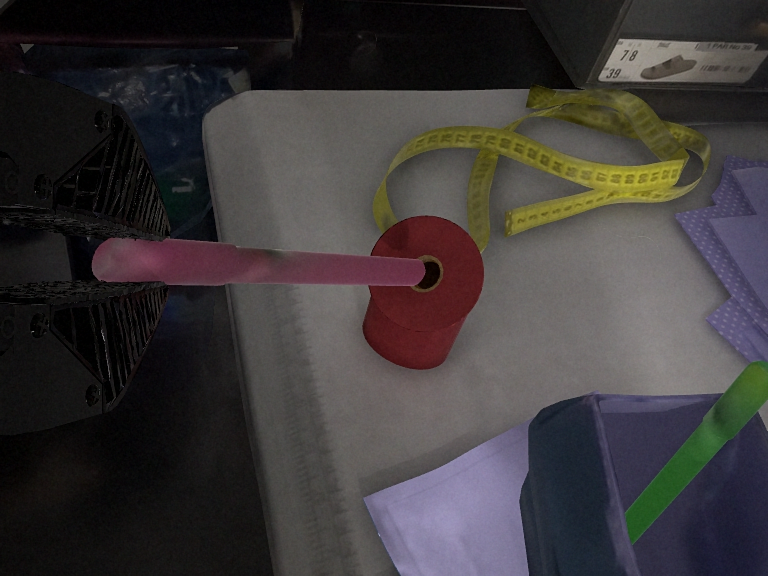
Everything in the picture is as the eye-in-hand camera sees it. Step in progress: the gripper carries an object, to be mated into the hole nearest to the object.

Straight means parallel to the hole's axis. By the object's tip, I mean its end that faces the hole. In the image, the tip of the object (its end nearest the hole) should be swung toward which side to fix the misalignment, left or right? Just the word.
left
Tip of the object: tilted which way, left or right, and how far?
31° to the right
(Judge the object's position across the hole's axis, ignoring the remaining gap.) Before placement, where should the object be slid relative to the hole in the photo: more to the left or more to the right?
It should be slid more to the right.
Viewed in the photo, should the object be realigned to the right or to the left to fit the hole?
Right
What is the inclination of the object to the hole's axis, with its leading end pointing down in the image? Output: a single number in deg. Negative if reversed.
1
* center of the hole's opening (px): (425, 273)
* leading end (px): (418, 272)
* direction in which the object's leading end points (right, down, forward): [0.60, 0.01, 0.80]
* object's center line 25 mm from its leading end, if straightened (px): (415, 270)
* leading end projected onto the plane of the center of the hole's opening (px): (420, 273)
